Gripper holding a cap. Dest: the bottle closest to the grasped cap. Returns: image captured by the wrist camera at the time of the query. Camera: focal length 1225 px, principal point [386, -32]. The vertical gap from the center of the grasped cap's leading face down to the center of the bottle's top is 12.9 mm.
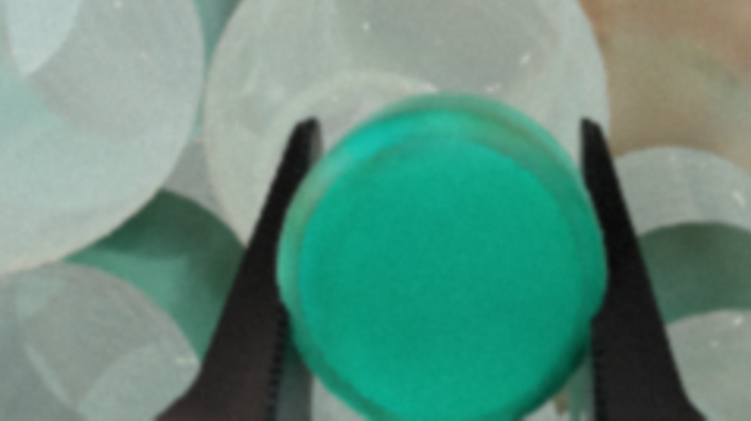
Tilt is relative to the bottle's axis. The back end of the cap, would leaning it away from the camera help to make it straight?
Yes
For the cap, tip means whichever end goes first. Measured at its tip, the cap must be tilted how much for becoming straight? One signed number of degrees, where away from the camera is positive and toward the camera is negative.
-6°
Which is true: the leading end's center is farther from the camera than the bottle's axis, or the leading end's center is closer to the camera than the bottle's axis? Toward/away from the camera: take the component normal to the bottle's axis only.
closer
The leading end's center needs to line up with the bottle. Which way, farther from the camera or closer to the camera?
farther
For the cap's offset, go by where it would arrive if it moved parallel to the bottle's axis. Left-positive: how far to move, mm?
10.0 mm
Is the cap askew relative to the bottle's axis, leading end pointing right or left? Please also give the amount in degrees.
right, 2°
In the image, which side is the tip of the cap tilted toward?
Right
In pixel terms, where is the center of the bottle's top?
[356, 232]
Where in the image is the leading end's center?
[449, 238]
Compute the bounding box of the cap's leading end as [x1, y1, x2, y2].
[304, 91, 597, 385]
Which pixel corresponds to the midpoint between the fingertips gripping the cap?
[448, 121]
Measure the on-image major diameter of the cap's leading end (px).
297 px
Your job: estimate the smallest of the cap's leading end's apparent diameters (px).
288 px
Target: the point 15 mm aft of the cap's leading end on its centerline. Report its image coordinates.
[440, 272]
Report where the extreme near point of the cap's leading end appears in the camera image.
[491, 97]
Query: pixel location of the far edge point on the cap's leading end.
[407, 377]
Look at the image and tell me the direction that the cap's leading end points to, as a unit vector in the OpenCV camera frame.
[0.11, 0.01, 0.99]
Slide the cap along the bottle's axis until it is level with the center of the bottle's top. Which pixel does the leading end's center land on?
[455, 201]
